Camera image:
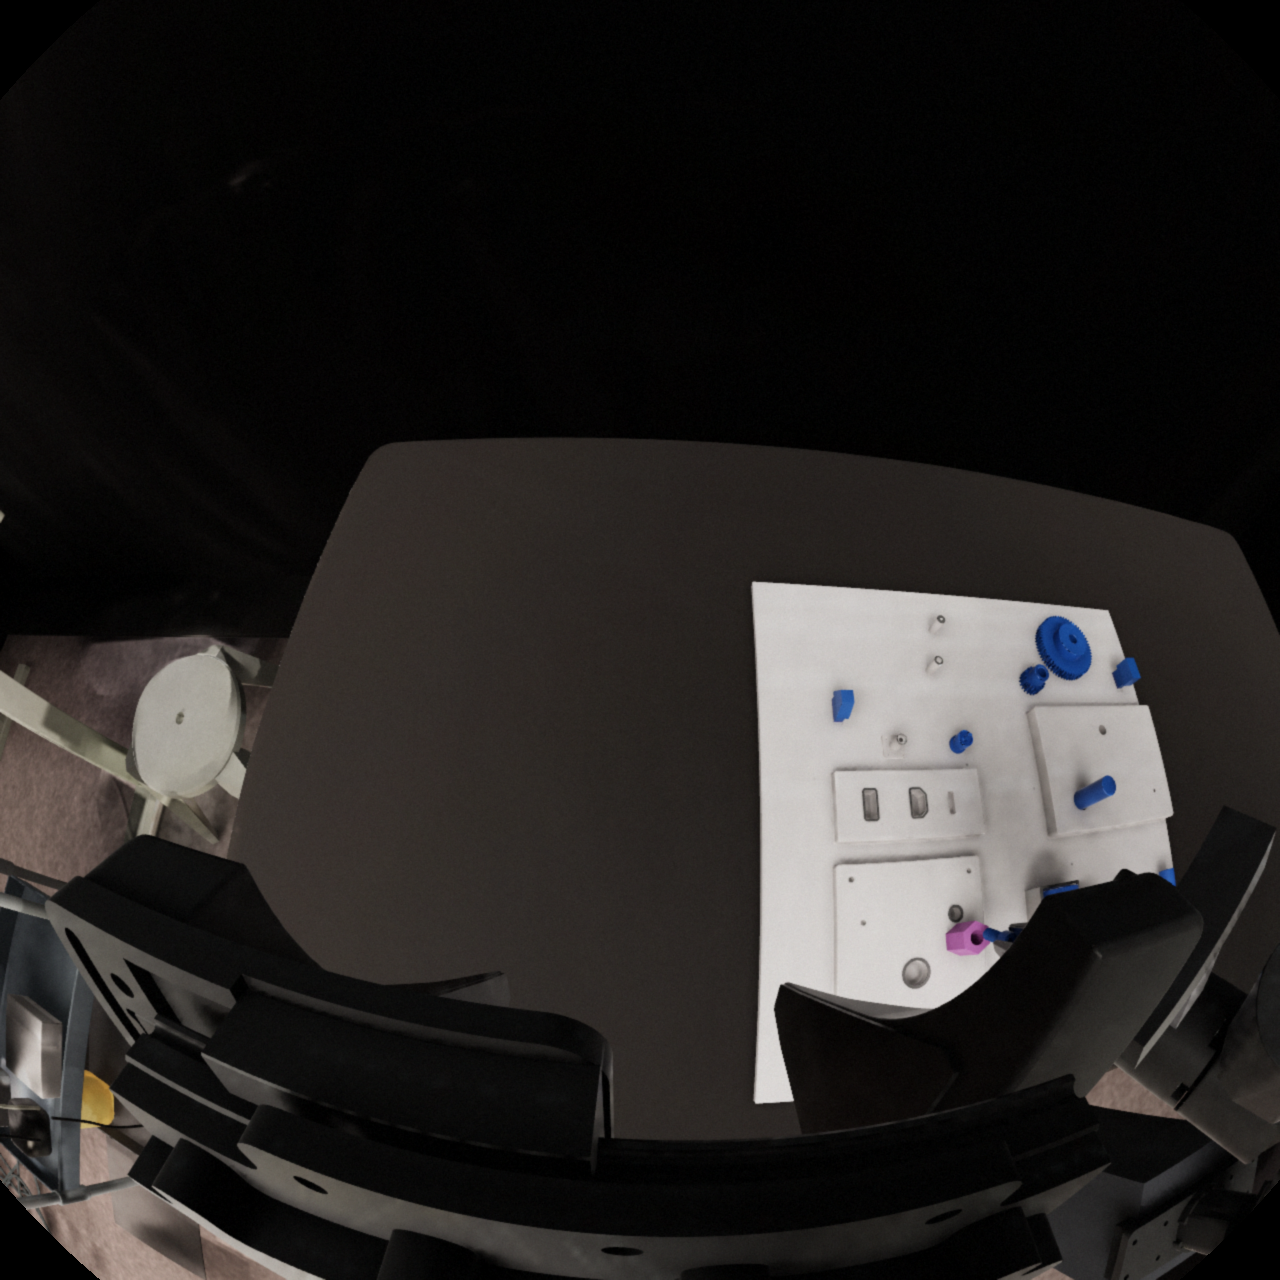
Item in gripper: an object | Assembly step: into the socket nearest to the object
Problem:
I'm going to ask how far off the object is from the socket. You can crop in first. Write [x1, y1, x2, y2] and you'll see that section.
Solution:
[950, 890, 1050, 990]
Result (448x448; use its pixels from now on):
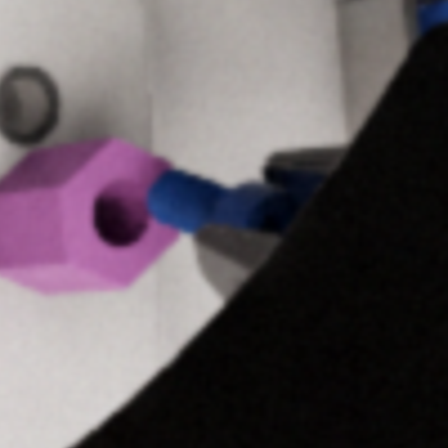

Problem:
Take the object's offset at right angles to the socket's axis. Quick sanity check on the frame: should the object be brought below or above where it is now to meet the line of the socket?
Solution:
Below

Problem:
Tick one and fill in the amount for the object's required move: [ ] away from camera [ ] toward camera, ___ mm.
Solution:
Toward camera, 6.4 mm

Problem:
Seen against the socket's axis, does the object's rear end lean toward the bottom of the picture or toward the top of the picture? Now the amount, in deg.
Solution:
16° down

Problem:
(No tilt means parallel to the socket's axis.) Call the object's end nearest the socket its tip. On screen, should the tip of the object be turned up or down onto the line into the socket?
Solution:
down

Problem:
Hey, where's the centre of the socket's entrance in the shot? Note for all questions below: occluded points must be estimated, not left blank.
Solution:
(122, 212)

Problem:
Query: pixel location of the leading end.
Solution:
(168, 195)

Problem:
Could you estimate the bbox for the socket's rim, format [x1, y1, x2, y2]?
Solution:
[92, 178, 151, 247]

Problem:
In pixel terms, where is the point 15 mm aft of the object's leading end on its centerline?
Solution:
(223, 216)

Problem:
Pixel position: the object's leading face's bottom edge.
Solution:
(164, 222)

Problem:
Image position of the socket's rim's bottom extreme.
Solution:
(122, 247)

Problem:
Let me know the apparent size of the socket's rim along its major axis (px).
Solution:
71

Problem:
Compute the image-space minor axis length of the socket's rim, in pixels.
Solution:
58

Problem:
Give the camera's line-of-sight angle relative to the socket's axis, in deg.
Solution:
32

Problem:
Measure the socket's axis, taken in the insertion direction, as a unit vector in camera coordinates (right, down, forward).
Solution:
[0.00, 0.50, 0.86]

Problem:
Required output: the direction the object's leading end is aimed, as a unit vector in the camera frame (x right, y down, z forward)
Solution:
[0.02, 0.24, 0.97]

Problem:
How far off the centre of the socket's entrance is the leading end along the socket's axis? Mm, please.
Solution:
2.7 mm

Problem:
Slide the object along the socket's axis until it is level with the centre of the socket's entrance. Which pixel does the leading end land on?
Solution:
(158, 196)

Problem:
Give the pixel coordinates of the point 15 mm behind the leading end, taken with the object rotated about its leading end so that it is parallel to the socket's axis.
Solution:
(224, 187)
